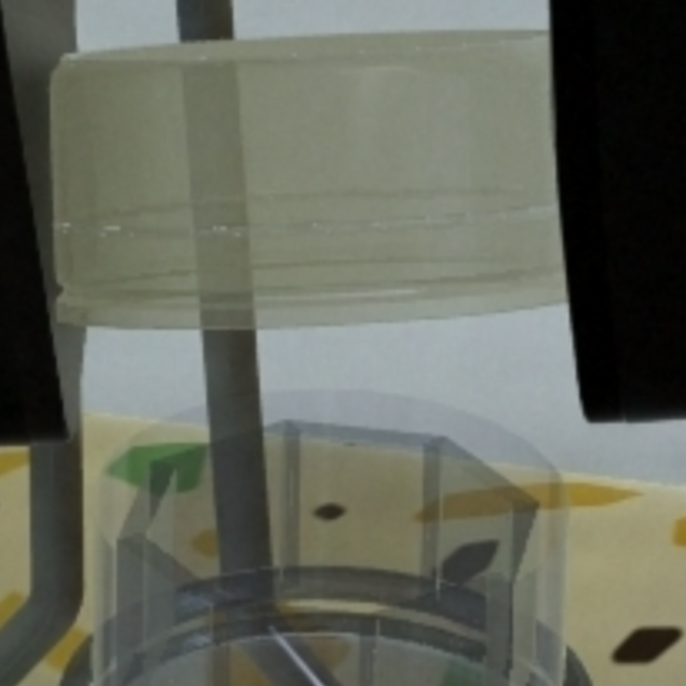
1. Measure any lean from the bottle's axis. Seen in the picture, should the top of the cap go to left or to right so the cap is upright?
right
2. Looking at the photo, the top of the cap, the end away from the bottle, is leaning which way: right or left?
left
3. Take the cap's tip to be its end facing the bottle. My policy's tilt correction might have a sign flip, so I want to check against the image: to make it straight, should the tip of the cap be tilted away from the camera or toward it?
The tip should be tilted away from the camera.
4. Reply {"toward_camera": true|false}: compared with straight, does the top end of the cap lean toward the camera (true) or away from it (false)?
{"toward_camera": false}
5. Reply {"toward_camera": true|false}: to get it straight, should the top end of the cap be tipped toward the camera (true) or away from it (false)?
{"toward_camera": true}
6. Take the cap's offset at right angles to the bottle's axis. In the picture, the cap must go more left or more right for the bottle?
More right
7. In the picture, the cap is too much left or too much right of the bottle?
Too much left
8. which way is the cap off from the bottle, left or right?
left
